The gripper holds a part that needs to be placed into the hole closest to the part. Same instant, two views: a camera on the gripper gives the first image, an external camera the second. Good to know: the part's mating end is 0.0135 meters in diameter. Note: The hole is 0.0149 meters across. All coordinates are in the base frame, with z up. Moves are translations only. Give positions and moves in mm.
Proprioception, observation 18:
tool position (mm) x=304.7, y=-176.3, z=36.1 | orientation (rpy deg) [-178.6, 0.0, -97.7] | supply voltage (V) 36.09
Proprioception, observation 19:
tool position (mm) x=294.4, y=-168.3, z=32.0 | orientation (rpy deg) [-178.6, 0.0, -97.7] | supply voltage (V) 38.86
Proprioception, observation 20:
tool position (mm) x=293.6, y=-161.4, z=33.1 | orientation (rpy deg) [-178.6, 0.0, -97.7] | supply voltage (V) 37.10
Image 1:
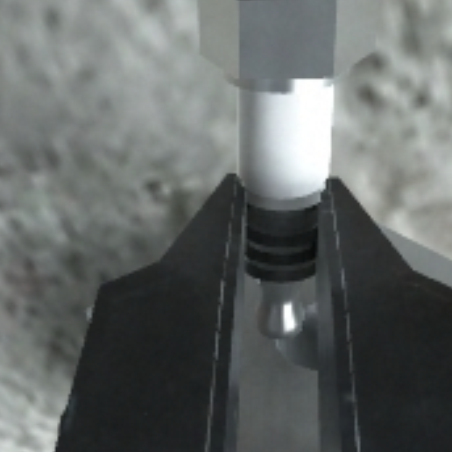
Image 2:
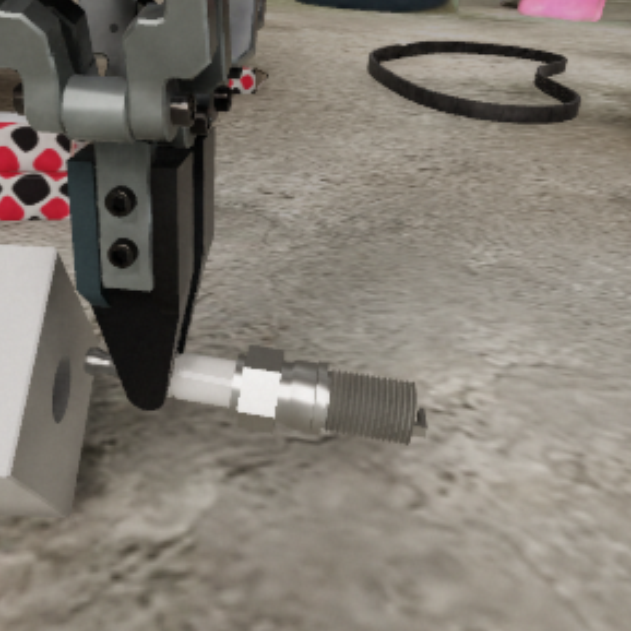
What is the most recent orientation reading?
[-178.6, 0.0, -97.7]
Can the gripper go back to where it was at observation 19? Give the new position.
x=294.4, y=-168.3, z=32.0
